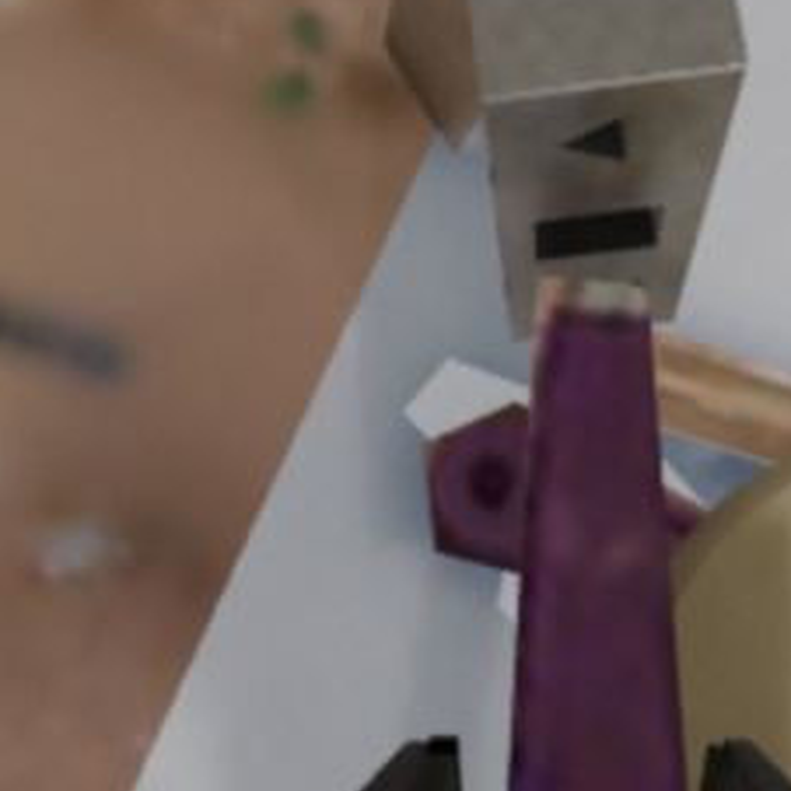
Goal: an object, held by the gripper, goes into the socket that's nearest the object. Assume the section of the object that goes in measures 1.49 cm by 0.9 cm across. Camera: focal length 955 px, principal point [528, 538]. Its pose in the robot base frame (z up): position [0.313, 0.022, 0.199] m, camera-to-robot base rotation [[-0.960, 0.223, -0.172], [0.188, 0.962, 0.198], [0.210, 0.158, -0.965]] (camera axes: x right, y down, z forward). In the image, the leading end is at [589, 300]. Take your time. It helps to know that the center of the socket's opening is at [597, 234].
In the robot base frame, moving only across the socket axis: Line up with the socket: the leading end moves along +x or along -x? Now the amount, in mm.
1 mm -x
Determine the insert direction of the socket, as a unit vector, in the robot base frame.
[-0.13, -0.92, -0.36]
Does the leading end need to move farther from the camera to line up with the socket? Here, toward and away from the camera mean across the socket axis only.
No
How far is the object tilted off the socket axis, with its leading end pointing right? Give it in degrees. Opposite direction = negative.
6
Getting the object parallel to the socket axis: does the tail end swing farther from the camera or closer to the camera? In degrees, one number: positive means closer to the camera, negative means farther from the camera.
-13
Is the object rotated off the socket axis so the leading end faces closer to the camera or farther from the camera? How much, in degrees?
13 deg farther
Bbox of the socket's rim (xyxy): [533, 205, 665, 261]
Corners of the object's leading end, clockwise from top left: [537, 276], [647, 281], [636, 324], [534, 319]
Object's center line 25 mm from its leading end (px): [590, 473]
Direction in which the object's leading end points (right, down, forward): [0.02, -0.92, 0.39]
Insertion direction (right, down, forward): [-0.12, -0.97, 0.19]
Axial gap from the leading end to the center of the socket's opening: 6 mm
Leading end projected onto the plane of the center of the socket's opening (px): [582, 256]
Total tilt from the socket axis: 15 deg
